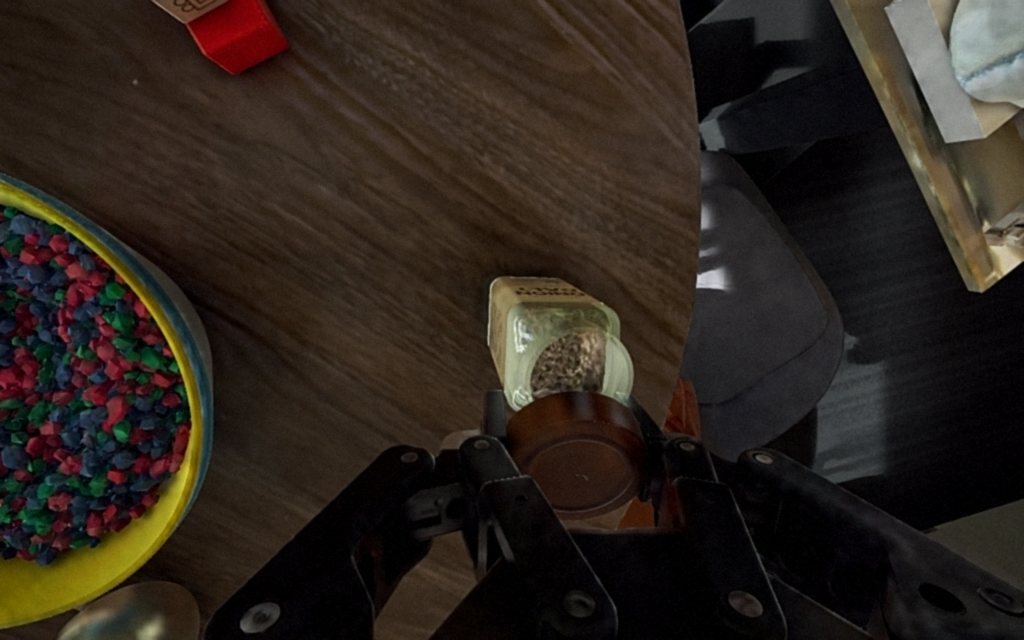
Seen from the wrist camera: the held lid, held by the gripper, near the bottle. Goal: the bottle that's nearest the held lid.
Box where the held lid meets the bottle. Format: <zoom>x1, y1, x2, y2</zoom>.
<zoom>390, 270, 720, 600</zoom>
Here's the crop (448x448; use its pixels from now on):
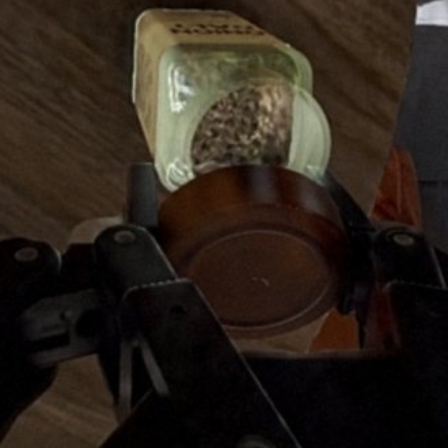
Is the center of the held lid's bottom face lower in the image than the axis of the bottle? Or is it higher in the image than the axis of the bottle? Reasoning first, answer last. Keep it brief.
Leading end at (245, 237), bottle at (257, 151)
Gap along the axis ≈ 13.7 mm
Pushed straight on, it lands at (230, 210)
Its miss has a component of 57.9 px toward the bottom of the picture
Scale that way ≈ 3.67 px/mm
Offset = 57.9 / 3.67 = 15.8 mm
=> Lower
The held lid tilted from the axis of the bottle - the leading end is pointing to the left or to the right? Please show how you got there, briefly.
Leading end at (245, 237)
10 mm back along its center line: (251, 271)
If it were straight, that would be at (257, 259)
The difference has a component of 4.4 px to the left
At about 4.43 px/mm, that's 4.4 / 4.43 = 1.0 mm
Its rear end leans asin(1.0 / 10) = 6° that way, so its leading end points to the right
=> Right
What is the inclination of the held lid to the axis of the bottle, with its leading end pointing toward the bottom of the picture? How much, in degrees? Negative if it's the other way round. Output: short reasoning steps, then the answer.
Leading end at (245, 237)
10 mm back along its center line: (251, 271)
If it were straight, that would be at (257, 259)
The difference has a component of 12.8 px toward the bottom of the picture
At about 4.09 px/mm, that's 12.8 / 4.09 = 3.1 mm
Its rear end leans asin(3.1 / 10) = 18° that way, so its leading end points toward the top of the picture
=> -18
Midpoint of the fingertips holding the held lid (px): (225, 192)
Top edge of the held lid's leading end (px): (253, 162)
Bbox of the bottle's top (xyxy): [183, 77, 331, 221]
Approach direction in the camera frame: [-0.14, -0.23, 0.96]
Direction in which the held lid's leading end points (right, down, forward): [-0.04, -0.53, 0.85]
